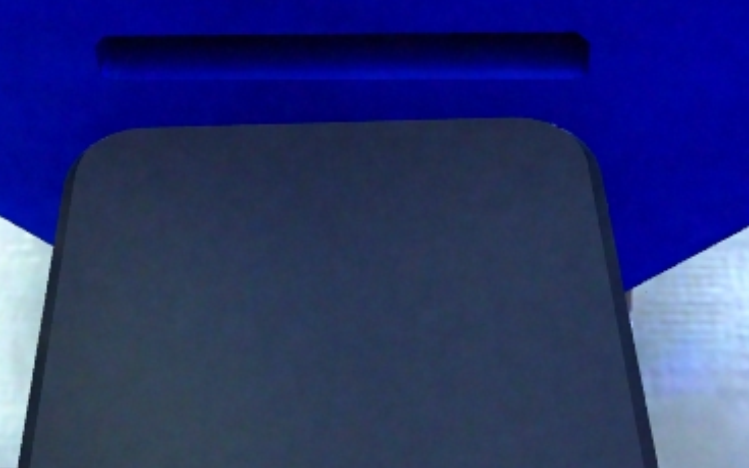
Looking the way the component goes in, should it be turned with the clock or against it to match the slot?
Against it
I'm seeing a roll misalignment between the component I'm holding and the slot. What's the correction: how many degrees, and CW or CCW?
2° CCW
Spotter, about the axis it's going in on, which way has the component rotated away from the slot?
Clockwise
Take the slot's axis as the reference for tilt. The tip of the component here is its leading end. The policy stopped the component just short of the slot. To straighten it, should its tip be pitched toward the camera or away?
Its tip should be pitched toward the camera.
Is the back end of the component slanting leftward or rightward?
It slants rightward.
